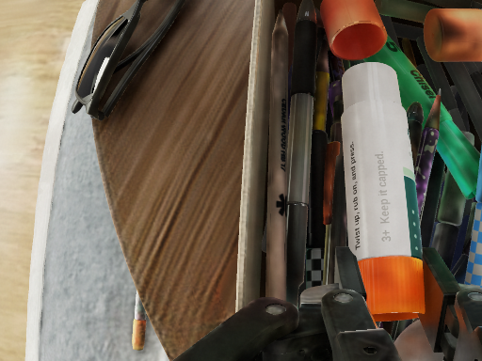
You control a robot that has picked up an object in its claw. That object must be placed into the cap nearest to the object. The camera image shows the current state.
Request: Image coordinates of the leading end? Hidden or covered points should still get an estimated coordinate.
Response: x=369, y=78

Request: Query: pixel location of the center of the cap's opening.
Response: x=358, y=41

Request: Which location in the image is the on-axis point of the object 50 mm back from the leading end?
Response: x=380, y=187

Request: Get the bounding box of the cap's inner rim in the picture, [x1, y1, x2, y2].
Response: [332, 23, 385, 59]

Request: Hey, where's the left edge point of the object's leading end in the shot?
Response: x=342, y=83

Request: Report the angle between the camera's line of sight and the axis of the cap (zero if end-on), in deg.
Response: 49°

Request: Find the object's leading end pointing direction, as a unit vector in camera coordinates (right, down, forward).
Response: [-0.01, -0.96, 0.29]

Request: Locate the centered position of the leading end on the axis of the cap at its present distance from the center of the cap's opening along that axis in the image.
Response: x=371, y=78

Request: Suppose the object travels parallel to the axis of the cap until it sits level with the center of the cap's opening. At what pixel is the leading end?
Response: x=357, y=42

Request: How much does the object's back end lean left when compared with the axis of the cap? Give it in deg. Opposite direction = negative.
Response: 9

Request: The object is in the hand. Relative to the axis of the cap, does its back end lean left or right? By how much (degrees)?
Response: left, 9°
